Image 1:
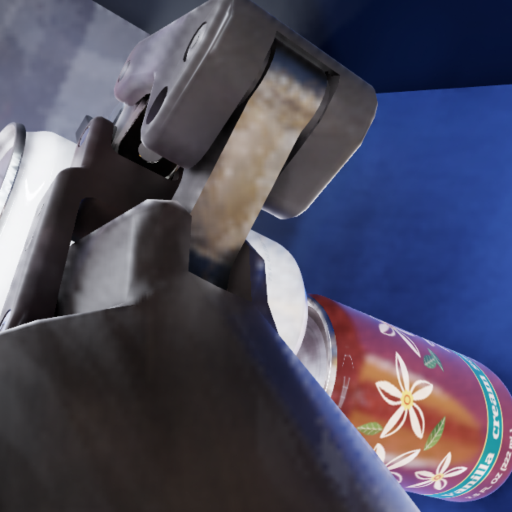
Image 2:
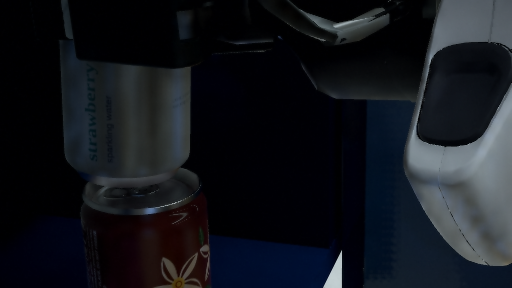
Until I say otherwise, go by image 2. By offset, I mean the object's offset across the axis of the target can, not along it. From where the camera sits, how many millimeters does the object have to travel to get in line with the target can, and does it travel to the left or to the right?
6 mm, to the right

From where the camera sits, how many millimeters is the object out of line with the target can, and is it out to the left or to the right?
6 mm, to the left

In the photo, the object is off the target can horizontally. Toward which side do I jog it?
The right side

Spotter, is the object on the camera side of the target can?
No

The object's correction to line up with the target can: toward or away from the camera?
Toward

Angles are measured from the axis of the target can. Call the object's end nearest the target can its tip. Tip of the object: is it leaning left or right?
Left.

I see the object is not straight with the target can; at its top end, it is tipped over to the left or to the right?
It is tipped to the right.

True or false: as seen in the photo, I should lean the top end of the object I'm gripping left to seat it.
True
